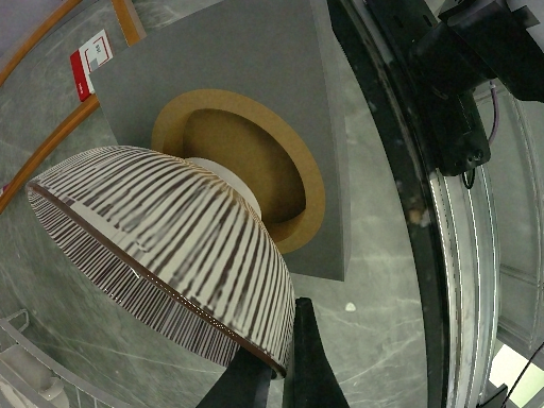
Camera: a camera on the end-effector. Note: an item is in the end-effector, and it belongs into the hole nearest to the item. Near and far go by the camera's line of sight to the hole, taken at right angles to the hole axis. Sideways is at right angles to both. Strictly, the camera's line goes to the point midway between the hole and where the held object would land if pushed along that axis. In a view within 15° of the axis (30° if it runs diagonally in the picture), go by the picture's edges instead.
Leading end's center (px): (214, 201)
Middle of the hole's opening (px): (225, 187)
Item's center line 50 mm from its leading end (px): (150, 287)
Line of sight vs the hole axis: 50°
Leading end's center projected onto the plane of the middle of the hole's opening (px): (219, 194)
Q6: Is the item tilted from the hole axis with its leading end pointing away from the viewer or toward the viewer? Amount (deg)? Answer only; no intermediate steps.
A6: Toward, 1°
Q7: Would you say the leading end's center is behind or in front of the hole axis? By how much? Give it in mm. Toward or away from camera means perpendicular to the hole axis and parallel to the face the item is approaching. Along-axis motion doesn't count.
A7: Behind, 7.6 mm
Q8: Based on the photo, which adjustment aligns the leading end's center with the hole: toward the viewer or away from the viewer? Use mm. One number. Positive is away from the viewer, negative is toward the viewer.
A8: -7.6
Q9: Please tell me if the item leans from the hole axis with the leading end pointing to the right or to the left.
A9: Left
